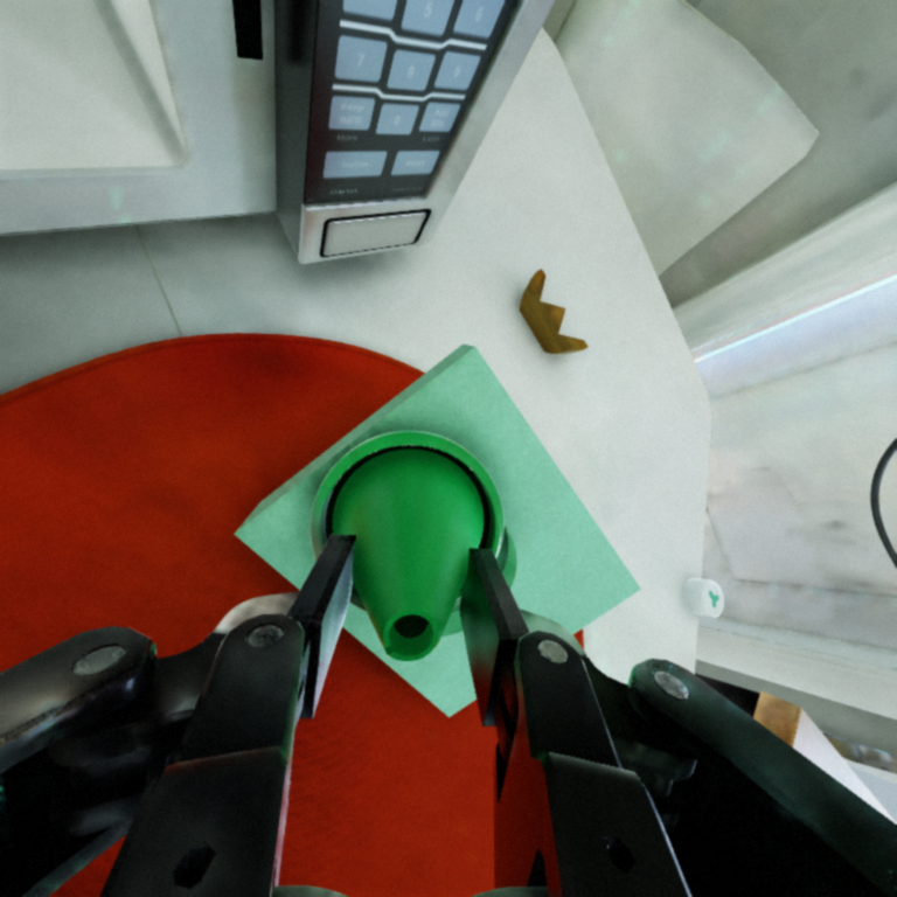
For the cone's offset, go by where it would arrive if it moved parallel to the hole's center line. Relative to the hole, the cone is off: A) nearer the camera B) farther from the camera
A
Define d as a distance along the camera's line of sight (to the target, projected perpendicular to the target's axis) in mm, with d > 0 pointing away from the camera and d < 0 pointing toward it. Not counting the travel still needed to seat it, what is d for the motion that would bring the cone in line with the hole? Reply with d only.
31.8
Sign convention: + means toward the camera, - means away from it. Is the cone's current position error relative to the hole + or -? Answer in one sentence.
The error is +.
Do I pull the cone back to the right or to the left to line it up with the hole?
right
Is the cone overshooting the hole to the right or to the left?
left
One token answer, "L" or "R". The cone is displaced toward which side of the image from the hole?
L
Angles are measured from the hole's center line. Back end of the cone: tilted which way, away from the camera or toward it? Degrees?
Toward the camera, 10°
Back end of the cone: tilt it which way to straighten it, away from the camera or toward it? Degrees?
Away from the camera, 10°
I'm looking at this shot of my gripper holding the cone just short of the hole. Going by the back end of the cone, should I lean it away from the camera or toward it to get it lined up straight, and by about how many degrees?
Away from the camera, 10°
